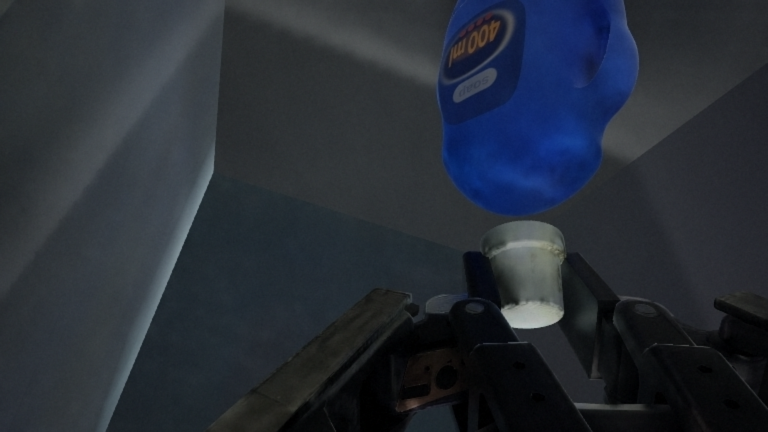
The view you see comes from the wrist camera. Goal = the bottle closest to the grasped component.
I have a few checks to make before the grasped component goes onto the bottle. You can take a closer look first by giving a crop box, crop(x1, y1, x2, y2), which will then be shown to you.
crop(410, 120, 630, 340)
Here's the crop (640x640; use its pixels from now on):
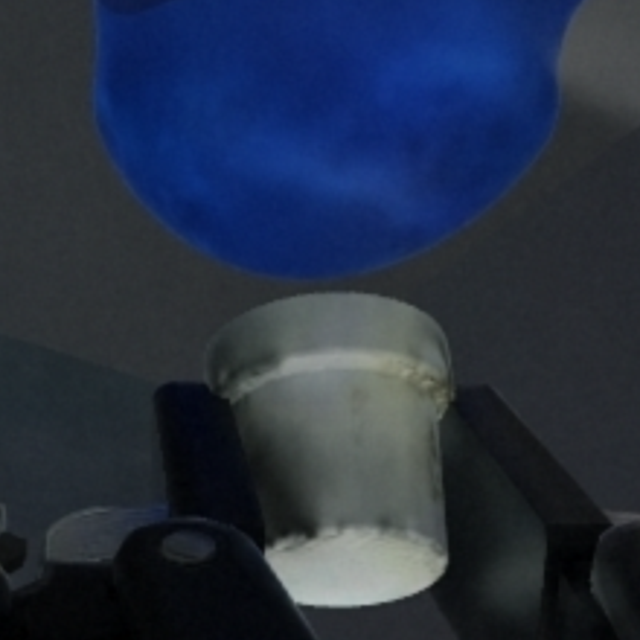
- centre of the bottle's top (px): (328, 246)
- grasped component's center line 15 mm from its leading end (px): (336, 481)
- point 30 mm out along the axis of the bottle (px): (320, 494)
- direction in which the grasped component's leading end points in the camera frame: [0.05, -0.83, 0.55]
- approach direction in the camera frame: [0.16, -0.85, 0.50]
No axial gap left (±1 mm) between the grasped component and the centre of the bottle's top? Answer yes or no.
no
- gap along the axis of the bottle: 13.7 mm
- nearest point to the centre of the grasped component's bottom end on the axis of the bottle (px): (324, 353)
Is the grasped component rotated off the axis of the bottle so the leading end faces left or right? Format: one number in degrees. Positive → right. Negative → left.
-7
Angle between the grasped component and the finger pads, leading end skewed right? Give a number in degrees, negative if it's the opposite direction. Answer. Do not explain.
+1
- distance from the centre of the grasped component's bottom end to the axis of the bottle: 0.3 mm
